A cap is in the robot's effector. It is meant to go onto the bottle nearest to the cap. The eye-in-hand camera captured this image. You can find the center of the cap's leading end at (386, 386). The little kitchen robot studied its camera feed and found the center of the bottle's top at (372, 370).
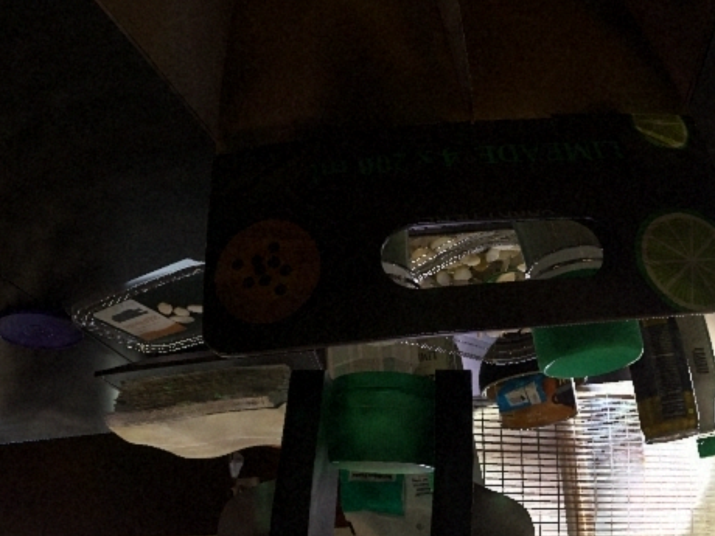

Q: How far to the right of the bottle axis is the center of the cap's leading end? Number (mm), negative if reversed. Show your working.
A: Leading end at (386, 386), bottle at (372, 370)
Gap along the axis ≈ 3.5 mm
Pushed straight on, it lands at (385, 371)
Its miss has a component of 12.9 px to the right
Scale that way ≈ 4.5 px/mm
Offset = 12.9 / 4.5 = 2.9 mm
Final answer: 2.9
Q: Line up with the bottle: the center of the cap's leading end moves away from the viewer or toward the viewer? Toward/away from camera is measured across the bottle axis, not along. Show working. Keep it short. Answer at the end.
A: Leading end at (386, 386), bottle at (372, 370)
Gap along the axis ≈ 3.5 mm
Pushed straight on, it lands at (385, 371)
Its miss has a component of 2.4 px away from the viewer
Scale that way ≈ 1.35 px/mm
Offset = 2.4 / 1.35 = 1.8 mm
Final answer: Toward
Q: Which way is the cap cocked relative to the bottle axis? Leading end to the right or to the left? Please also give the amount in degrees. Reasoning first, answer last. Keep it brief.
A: Leading end at (386, 386)
10 mm back along its center line: (384, 430)
If it were straight, that would be at (390, 430)
The difference has a component of 5.9 px to the left
At about 4.58 px/mm, that's 5.9 / 4.58 = 1.3 mm
Its back end leans asin(1.3 / 10) = 7° that way, so its leading end points to the right
Final answer: 7° right
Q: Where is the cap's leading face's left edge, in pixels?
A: (330, 384)
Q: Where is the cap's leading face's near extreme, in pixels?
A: (385, 370)
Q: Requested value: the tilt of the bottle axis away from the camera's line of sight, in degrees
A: 72
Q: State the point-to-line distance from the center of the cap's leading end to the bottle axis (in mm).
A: 3.4
